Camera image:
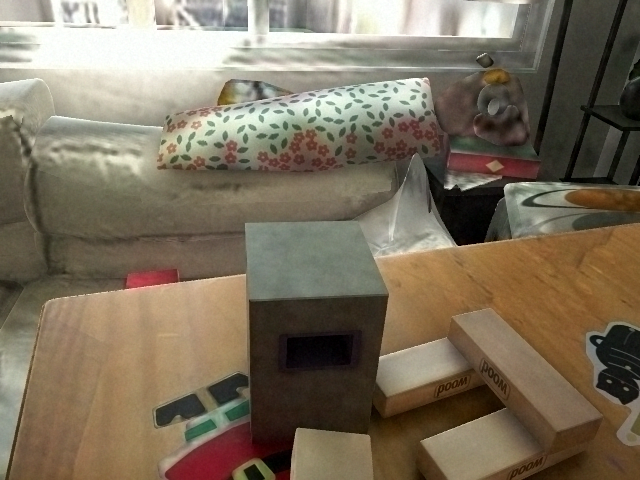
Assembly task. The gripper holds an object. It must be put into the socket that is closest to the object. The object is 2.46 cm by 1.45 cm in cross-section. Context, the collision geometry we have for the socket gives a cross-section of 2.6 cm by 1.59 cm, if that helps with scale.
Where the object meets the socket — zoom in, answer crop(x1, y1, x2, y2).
crop(170, 240, 410, 480)
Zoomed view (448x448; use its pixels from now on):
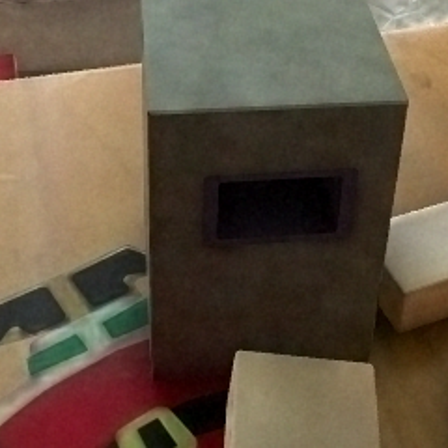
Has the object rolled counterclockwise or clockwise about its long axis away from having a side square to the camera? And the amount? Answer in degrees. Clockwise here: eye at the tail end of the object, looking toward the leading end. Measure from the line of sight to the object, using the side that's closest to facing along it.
clockwise, 9°
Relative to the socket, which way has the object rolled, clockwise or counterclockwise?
clockwise
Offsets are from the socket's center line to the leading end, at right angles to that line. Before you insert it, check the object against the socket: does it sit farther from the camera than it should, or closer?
Farther
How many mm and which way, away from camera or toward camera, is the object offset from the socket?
5.1 mm away from the camera.
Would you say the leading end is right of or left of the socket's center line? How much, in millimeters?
left, 2.9 mm
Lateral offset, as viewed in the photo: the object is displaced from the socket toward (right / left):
Left
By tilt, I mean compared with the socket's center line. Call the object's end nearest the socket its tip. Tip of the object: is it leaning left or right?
Right.
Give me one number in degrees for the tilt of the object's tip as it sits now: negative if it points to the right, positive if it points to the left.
-9°
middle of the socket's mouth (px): [279, 208]
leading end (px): [299, 381]
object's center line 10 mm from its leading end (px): [299, 431]
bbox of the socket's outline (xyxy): [216, 175, 343, 240]
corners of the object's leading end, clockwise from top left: [235, 347], [374, 361], [359, 413], [226, 400]
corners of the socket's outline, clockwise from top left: [218, 182], [343, 175], [336, 232], [216, 240]
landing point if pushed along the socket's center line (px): [269, 228]
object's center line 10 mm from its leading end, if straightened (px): [308, 430]
